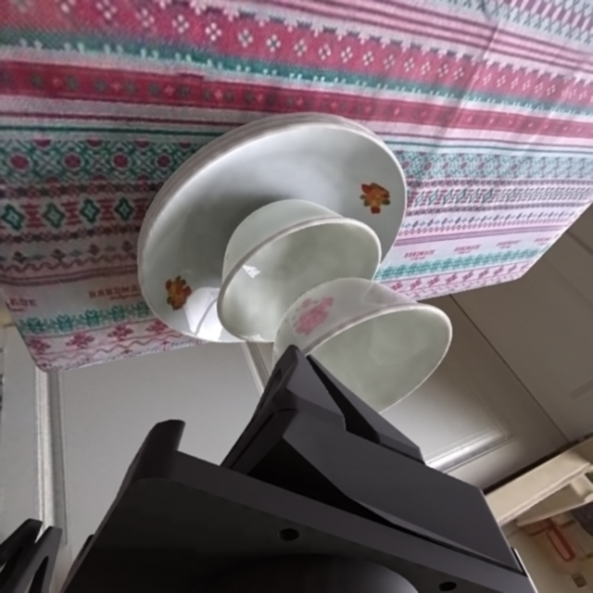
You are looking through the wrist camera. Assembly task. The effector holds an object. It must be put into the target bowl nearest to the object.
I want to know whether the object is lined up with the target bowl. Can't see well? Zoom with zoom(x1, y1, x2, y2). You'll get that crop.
zoom(120, 170, 470, 520)
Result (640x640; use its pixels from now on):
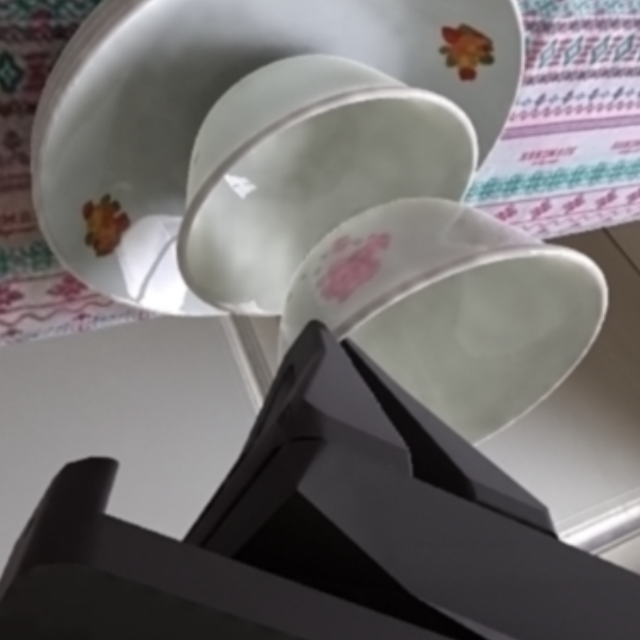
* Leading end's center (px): (372, 257)
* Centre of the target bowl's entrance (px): (336, 219)
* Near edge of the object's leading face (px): (348, 212)
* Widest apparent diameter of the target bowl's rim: 306 px
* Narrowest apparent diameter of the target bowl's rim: 173 px
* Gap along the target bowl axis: 11.0 mm
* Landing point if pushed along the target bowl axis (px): (359, 234)
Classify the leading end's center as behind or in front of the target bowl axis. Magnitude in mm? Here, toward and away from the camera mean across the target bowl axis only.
Behind, 15.1 mm
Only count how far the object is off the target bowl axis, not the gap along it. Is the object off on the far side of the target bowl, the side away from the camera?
Yes
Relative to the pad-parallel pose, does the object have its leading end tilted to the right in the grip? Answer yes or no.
No
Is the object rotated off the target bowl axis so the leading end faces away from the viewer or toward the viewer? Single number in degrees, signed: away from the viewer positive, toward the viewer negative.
7
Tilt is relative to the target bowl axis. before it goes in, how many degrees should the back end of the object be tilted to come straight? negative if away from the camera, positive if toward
-7°
